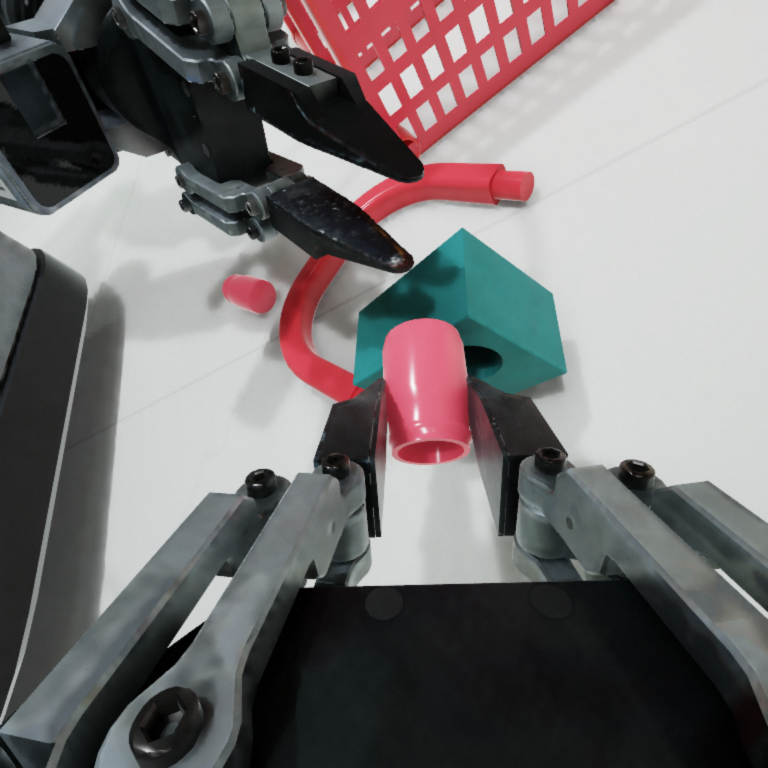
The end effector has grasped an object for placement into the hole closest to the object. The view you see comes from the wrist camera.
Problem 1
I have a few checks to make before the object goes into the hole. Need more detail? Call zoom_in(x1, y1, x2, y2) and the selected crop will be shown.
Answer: zoom_in(270, 170, 600, 500)
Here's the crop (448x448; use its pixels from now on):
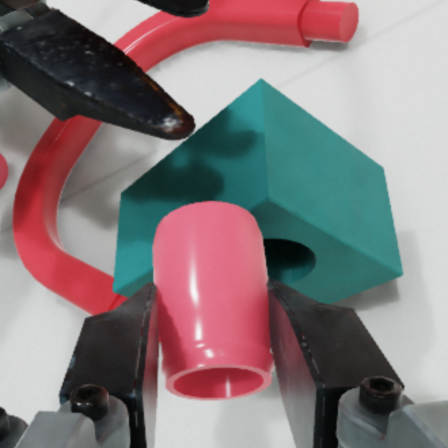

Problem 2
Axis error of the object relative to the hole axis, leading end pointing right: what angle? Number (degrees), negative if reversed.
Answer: -4

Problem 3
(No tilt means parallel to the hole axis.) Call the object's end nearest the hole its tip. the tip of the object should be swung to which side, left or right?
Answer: right

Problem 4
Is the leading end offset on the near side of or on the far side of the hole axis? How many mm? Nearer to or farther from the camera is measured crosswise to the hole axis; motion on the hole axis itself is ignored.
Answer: Near side, 23.2 mm

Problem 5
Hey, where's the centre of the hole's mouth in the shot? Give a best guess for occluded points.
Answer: (265, 265)

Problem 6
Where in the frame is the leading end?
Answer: (205, 228)

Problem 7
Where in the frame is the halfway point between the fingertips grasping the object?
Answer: (209, 290)

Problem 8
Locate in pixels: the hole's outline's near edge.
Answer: (266, 238)

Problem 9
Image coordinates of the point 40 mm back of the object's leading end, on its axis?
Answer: (217, 375)

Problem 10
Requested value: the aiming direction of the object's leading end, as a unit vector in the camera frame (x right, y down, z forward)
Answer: [-0.02, -0.87, 0.48]

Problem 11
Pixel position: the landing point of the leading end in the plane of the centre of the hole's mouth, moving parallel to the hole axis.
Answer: (205, 222)

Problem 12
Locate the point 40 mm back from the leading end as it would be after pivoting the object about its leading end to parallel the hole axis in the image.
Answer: (206, 376)

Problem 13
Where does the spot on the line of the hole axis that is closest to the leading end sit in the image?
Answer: (265, 270)

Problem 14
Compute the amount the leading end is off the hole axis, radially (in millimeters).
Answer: 28.0 mm
